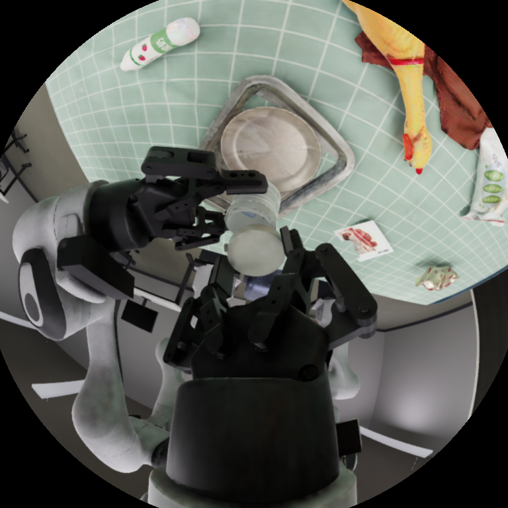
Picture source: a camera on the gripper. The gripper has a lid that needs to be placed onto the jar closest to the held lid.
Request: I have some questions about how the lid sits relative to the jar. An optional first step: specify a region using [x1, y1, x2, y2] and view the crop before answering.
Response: [200, 190, 310, 300]
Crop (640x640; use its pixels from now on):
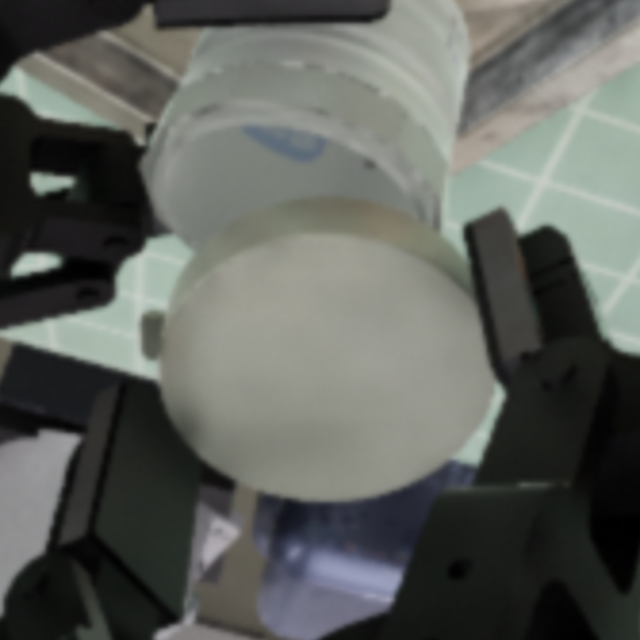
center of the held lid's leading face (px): (314, 338)
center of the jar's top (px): (288, 215)
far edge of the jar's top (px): (270, 288)
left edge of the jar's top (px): (151, 177)
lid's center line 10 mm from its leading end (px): (314, 375)
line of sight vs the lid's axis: 36°
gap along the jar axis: 14 mm
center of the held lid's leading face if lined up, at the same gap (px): (266, 286)
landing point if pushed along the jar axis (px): (333, 269)
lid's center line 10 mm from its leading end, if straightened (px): (300, 390)
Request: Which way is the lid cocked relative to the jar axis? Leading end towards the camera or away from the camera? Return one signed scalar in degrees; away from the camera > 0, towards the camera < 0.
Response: 25
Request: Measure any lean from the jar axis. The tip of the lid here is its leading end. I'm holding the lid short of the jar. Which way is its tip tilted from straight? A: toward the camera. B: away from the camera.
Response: B
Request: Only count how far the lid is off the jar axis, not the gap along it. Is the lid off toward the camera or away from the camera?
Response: away from the camera
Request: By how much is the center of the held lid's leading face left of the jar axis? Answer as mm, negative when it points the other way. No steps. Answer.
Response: -10
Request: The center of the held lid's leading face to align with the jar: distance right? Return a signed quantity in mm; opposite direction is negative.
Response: -10
